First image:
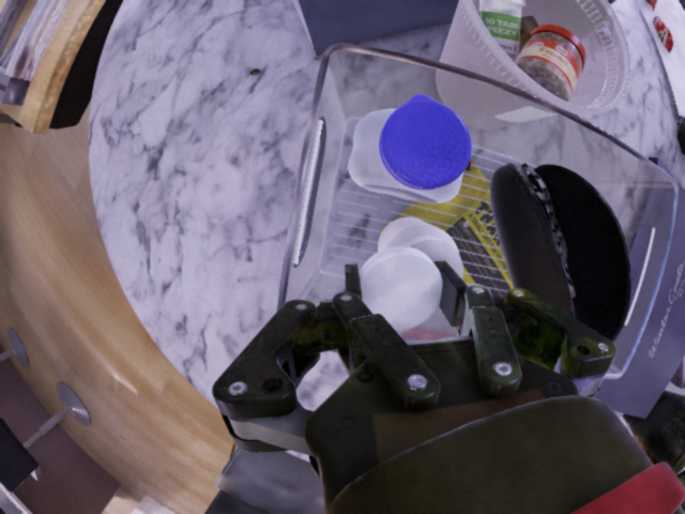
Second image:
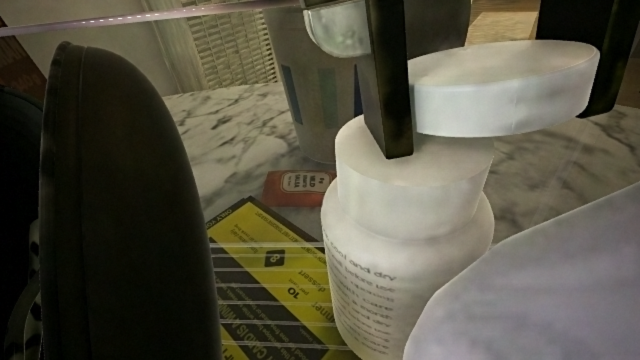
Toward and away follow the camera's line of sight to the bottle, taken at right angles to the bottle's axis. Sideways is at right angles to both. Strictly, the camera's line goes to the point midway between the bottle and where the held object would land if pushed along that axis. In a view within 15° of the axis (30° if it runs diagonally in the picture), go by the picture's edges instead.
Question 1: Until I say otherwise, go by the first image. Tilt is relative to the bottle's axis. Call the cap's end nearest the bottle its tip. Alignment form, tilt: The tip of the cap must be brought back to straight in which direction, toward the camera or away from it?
The tip must be brought back 10.3° away from the camera.

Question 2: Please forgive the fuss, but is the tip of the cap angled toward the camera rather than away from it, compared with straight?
Yes

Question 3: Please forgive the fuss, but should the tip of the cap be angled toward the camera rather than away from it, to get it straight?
No

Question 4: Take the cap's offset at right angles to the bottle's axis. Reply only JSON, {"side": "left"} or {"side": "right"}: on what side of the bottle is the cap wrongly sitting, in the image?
{"side": "left"}
